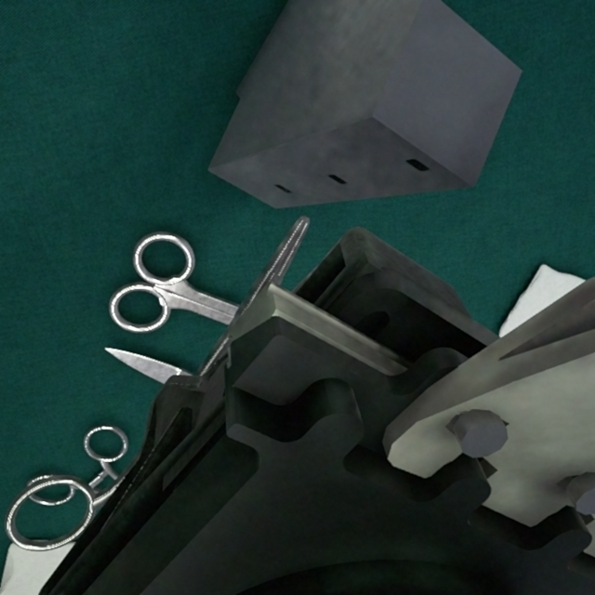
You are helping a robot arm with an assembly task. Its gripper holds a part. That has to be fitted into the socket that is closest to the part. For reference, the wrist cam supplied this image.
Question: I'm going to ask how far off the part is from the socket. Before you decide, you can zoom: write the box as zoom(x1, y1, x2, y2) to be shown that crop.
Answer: zoom(230, 130, 390, 290)
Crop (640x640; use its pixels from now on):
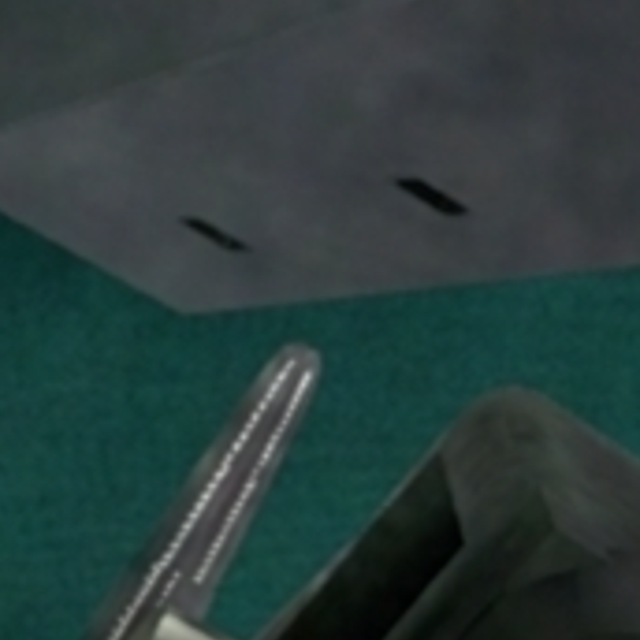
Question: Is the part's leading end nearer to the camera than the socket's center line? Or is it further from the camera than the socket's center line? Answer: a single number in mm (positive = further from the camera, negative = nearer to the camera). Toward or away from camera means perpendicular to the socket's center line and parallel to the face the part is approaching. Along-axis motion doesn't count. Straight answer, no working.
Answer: 1.1
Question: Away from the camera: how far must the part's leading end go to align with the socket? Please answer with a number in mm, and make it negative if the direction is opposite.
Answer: -1.1
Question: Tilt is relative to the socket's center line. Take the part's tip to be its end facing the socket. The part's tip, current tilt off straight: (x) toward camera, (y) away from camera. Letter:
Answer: x
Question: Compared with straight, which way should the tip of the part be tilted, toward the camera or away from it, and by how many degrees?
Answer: Away from the camera, 8°
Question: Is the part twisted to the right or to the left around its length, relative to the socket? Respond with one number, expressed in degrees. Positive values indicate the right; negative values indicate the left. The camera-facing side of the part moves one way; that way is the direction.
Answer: 0
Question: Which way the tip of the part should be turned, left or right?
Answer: It should be turned to the left.
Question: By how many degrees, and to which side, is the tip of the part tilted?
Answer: 7° to the right
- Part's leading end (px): (308,347)
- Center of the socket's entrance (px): (432,196)
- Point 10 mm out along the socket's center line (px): (380,313)
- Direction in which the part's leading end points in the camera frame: [0.51, -0.86, -0.03]
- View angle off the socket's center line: 73°
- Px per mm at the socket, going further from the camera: 4.0
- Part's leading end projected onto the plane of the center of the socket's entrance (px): (382,179)
